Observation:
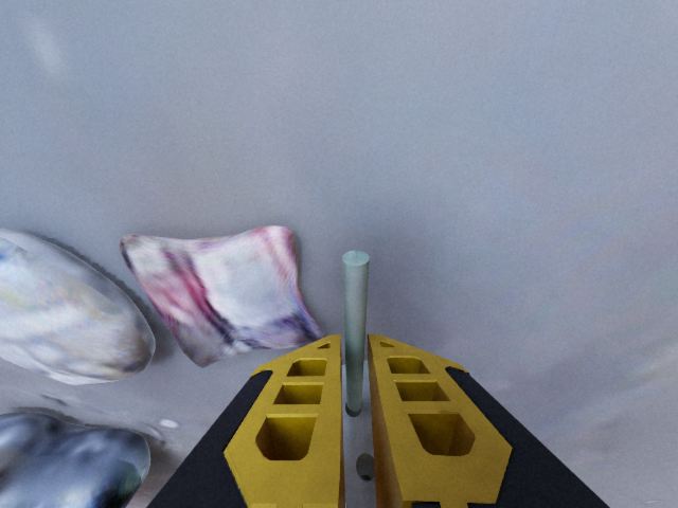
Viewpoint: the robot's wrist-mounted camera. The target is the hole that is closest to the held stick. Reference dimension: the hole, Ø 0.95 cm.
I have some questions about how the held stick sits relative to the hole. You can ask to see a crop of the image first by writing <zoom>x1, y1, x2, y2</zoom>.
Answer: <zoom>280, 350, 390, 460</zoom>
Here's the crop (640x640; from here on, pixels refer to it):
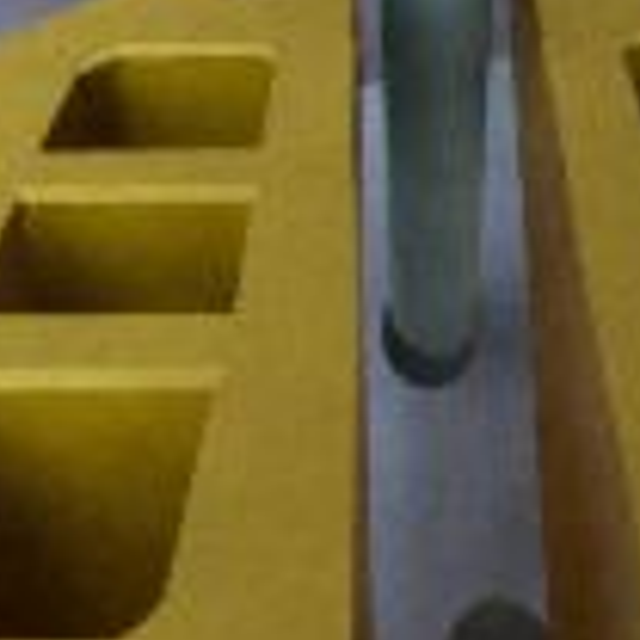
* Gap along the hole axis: 8.9 mm
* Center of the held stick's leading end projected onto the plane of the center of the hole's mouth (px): (435, 354)
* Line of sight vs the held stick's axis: 21°

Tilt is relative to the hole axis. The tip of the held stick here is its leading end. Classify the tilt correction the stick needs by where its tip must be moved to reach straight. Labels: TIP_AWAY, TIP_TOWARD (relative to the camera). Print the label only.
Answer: TIP_TOWARD

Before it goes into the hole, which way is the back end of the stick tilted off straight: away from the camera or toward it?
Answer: The back end is tilted 4° toward the camera.
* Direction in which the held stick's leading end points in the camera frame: [0.04, 0.83, 0.56]
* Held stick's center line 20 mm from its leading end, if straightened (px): (429, 184)
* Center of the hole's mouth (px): (428, 332)
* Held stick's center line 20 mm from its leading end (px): (434, 201)
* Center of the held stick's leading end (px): (433, 306)
